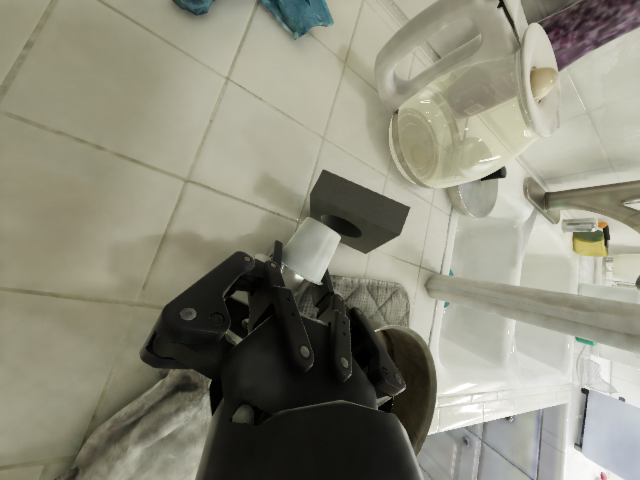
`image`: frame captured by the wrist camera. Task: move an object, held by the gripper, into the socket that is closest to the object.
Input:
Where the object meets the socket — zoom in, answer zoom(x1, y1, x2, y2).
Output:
zoom(300, 170, 410, 280)
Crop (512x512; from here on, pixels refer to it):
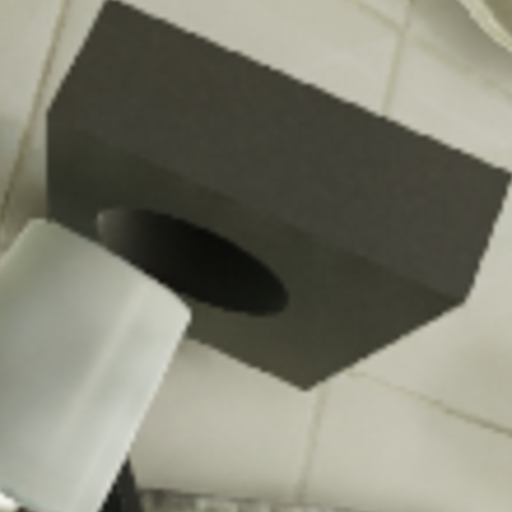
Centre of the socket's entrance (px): [190, 264]
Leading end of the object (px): [112, 265]
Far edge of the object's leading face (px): [113, 276]
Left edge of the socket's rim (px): [95, 220]
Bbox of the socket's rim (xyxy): [96, 207, 288, 314]
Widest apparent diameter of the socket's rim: 210 px
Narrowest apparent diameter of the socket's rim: 69 px
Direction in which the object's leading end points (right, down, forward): [0.51, -0.86, 0.04]
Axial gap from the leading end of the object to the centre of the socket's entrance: 7.2 mm
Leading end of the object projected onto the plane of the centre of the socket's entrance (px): [128, 233]
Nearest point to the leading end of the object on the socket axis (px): [175, 296]
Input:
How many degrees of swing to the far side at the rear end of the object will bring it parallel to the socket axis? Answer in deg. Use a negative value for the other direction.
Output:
-11
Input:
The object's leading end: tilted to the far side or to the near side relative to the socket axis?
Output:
Near side
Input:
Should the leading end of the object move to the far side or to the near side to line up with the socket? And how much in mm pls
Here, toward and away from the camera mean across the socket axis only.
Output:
Hard to tell from this view: somewhere between 8.0 mm to the near side and 4.0 mm to the far side. A closer look or another angle would help.
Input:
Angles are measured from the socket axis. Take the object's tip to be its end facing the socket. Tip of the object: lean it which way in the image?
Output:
Left
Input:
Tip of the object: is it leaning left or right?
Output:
Right.
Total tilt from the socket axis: 12°
